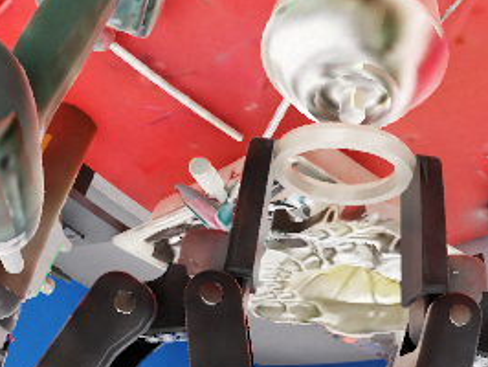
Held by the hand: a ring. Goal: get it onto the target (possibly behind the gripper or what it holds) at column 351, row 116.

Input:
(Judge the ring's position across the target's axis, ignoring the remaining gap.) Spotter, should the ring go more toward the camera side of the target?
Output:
No
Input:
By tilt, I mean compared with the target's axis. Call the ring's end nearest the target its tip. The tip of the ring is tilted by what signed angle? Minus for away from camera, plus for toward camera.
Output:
+7°
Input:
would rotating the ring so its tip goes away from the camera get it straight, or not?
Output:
yes
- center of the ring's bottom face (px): (342, 159)
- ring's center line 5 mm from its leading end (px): (341, 175)
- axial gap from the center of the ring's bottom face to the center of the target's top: 19 mm
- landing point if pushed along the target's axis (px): (345, 110)
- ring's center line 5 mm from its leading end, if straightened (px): (342, 174)
